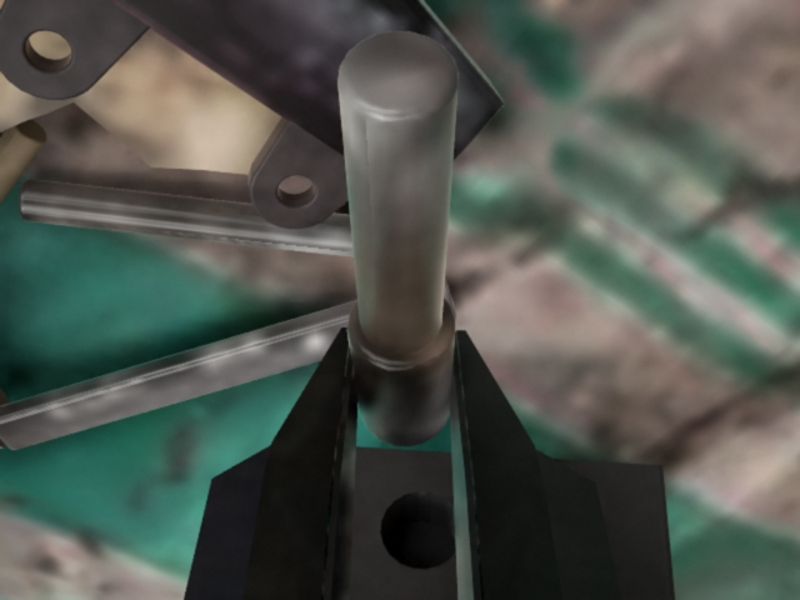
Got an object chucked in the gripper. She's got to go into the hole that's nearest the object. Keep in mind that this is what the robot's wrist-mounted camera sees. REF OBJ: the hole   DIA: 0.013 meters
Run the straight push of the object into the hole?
Not yet. Swing the object's back end 6.1° farther from the camera, pivoting on its leading end. Move the object 2 mm right and 2 mm closer to the camera. Then guide it straight in.

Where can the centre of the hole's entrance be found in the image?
(421, 529)

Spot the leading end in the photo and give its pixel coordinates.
(405, 406)

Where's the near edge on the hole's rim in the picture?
(422, 569)

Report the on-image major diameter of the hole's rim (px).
83 px

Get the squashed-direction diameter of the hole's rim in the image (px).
77 px

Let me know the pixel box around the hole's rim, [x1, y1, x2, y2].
[380, 491, 463, 568]

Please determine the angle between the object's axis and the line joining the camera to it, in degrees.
23.9°

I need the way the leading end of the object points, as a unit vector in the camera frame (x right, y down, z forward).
[0.03, 0.50, 0.86]

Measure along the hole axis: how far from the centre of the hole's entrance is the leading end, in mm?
35 mm
